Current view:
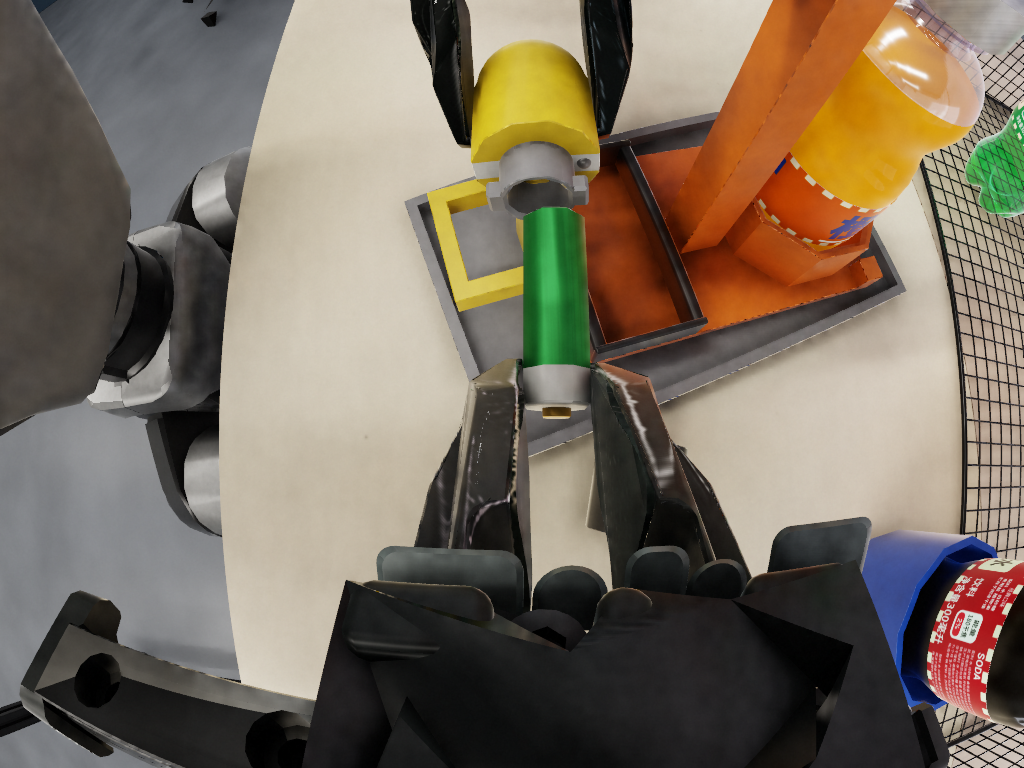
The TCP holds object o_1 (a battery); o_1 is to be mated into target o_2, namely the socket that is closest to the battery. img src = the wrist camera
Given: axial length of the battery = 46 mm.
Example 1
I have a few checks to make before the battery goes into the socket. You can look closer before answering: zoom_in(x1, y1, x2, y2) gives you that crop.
zoom_in(330, 130, 720, 520)
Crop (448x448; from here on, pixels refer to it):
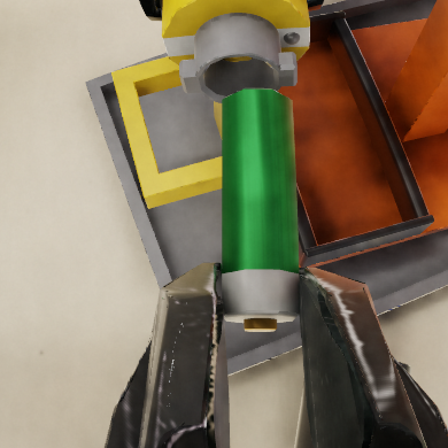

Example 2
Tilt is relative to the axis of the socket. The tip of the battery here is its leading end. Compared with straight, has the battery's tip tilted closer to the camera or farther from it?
Closer to the camera.

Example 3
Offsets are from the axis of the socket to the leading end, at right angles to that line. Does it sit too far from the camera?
No.

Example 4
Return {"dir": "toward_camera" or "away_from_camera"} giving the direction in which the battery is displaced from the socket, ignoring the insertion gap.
{"dir": "toward_camera"}
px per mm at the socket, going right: 4.5
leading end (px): x=256, y=103

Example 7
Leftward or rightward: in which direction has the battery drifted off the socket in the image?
Rightward

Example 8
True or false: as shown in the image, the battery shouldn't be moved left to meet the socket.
False
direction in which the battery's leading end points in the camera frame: [0.01, -0.99, 0.16]
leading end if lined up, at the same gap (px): x=240, y=120
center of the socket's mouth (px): x=238, y=81
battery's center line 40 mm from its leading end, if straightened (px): x=266, y=293
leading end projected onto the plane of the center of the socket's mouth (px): x=253, y=62
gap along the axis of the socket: 10.7 mm

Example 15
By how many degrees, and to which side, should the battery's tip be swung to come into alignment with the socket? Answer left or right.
2 degrees, left

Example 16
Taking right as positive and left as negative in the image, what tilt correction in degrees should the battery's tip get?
-2°
